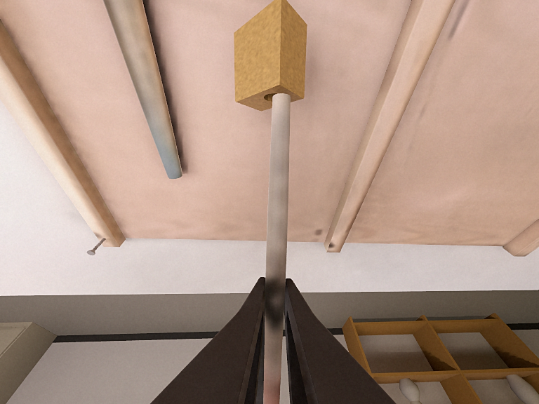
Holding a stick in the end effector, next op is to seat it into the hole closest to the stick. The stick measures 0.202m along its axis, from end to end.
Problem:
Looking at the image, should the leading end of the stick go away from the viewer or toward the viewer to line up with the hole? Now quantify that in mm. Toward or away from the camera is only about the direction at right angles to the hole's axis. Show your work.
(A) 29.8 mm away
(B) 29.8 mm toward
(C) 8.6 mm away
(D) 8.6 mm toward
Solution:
Leading end at [281, 97], hole at [273, 97]
Gap along the axis ≈ 3.0 mm
Pushed straight in, it lands at [281, 89]
Its miss has a component of 7.9 px toward the viewer
Scale that way ≈ 0.92 px/mm
Offset = 7.9 / 0.92 = 8.6 mm
=> C
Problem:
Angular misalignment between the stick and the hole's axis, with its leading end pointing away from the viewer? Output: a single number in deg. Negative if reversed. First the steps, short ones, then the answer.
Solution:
If it were straight, the stick would be seen about 69° from end-on
It's seen about 70° from end-on
Its rear end leans 70 - 69 = 1° away from the viewer, so its leading end points toward the viewer
=> -1
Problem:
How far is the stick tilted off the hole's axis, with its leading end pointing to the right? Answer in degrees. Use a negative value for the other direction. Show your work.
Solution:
Leading end at [281, 97]
50 mm back along its center line: [278, 206]
If it were straight, that would be at [279, 207]
The difference has a component of 1.2 px to the left
At about 2.03 px/mm, that's 1.2 / 2.03 = 0.6 mm
Its rear end leans asin(0.6 / 50) = 1° that way, so its leading end points to the right
=> 1
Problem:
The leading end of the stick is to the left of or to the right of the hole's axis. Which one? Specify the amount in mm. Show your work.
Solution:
Leading end at [281, 97], hole at [273, 97]
Gap along the axis ≈ 3.0 mm
Pushed straight in, it lands at [281, 89]
Its miss has a component of 8.0 px to the right
Scale that way ≈ 2.15 px/mm
Offset = 8.0 / 2.15 = 3.7 mm
=> right, 3.7 mm
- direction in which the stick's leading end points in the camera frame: [0.02, -0.98, -0.18]
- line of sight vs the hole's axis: 69°
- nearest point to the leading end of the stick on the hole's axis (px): [273, 104]
